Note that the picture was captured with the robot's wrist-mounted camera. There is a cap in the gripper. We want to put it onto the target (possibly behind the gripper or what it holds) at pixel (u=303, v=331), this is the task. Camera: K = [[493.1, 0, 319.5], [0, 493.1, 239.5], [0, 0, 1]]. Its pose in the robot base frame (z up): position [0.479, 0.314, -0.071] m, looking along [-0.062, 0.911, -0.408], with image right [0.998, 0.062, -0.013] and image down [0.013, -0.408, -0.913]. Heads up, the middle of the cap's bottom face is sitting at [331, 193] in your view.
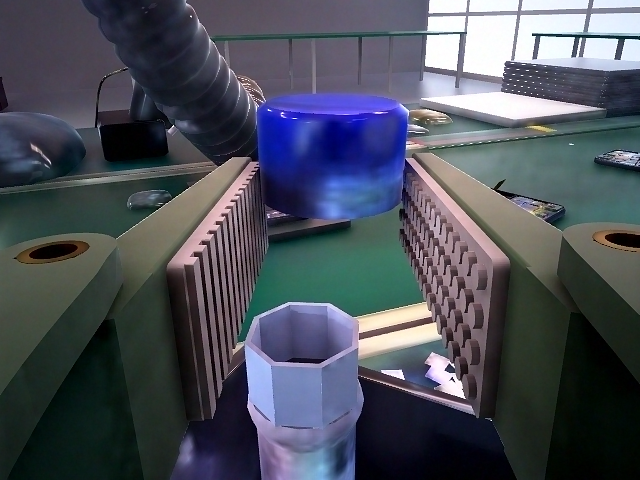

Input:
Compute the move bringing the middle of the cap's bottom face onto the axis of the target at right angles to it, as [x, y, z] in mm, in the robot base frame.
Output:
[-6.3, -13.7, 0.0]

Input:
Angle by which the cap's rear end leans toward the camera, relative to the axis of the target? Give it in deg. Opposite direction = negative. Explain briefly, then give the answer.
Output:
Bottom at [331, 193]
20 mm back along its center line: [332, 109]
If it were straight, that would be at [330, 109]
The difference has a component of 0.0 px away from the camera
At about 0.75 px/mm, that's 0.0 / 0.75 = 0.0 mm
Its rear end leans asin(0.0 / 20) = 0° that way
Answer: 0

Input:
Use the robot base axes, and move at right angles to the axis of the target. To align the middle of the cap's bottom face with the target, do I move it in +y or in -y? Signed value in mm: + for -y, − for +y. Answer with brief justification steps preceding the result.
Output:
Move right ≈ -7.3 mm, along [1.00, 0.08, 0.00]
Move away from the camera ≈ -13.1 mm, along [-0.08, 1.00, 0.00]
y: -7.3 × 0.08 + -13.1 × 1.0 = -13.7 mm
Answer: 13.7

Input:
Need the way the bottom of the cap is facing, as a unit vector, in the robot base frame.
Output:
[-0.02, 0.00, -1.00]

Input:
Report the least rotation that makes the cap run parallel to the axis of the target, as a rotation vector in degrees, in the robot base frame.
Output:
[0, -1, 0]

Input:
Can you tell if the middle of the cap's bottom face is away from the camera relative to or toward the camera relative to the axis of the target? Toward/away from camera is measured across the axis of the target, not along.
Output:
away

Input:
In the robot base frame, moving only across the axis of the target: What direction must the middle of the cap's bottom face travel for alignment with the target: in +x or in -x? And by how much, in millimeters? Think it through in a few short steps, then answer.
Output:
Move right ≈ -7.3 mm, along [1.00, 0.08, 0.00]
Move away from the camera ≈ -13.1 mm, along [-0.08, 1.00, 0.00]
x: -7.3 × 1.0 + -13.1 × -0.08 = -6.3 mm
Answer: -x, 6.3 mm

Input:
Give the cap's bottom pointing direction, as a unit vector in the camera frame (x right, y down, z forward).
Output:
[0.00, 0.91, 0.41]

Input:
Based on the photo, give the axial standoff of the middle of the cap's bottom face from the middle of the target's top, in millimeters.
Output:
30.8 mm

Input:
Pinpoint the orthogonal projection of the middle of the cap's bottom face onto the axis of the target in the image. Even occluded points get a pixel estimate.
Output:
[299, 213]

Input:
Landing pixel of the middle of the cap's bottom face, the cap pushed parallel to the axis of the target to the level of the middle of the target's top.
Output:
[331, 302]
